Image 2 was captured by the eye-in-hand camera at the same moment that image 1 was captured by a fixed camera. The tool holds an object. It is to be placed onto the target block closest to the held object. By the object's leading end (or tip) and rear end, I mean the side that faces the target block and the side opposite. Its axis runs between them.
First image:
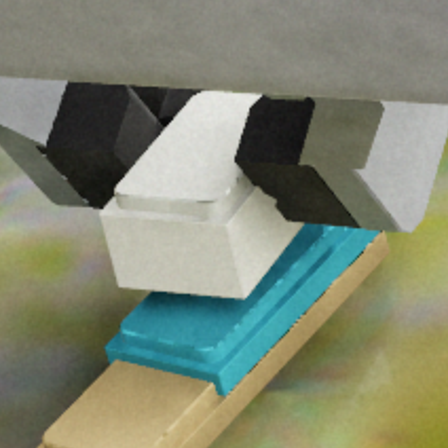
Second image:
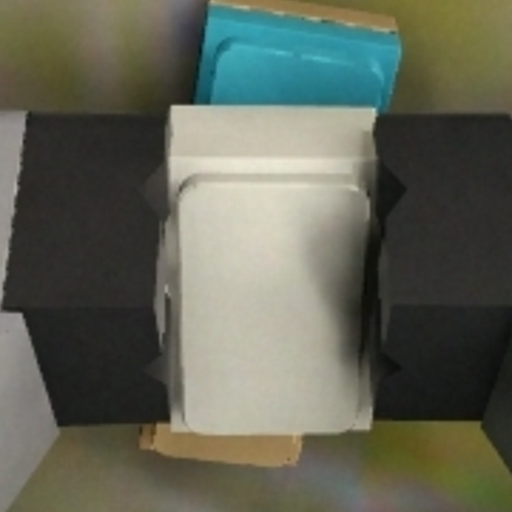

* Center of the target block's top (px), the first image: (238, 261)
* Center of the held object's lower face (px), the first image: (229, 233)
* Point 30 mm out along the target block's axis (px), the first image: (174, 34)
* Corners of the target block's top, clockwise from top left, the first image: (262, 175), (362, 195), (212, 352), (111, 329)
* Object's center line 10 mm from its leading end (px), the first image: (210, 156)
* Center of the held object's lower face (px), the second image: (271, 239)
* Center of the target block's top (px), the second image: (272, 214)
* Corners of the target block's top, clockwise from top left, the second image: (216, 40), (390, 67), (320, 365), (166, 346)
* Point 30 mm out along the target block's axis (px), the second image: (275, 460)
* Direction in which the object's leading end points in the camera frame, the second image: [-0.06, -0.43, 0.90]
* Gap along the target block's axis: 3.8 mm
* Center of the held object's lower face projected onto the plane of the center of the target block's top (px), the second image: (271, 215)
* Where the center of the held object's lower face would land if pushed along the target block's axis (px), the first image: (237, 261)

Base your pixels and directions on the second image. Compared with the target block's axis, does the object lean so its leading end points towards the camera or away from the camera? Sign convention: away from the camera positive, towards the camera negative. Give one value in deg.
3

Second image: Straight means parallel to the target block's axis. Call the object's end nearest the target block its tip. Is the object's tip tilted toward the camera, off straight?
No.

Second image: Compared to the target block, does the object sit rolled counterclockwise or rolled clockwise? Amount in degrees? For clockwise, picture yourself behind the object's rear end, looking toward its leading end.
9° counterclockwise

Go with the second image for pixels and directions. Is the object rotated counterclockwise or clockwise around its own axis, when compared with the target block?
Counterclockwise

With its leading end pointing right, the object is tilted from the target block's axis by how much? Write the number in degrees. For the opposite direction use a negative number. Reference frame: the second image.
0

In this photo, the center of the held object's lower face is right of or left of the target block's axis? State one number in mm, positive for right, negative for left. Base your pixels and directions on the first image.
-0.1
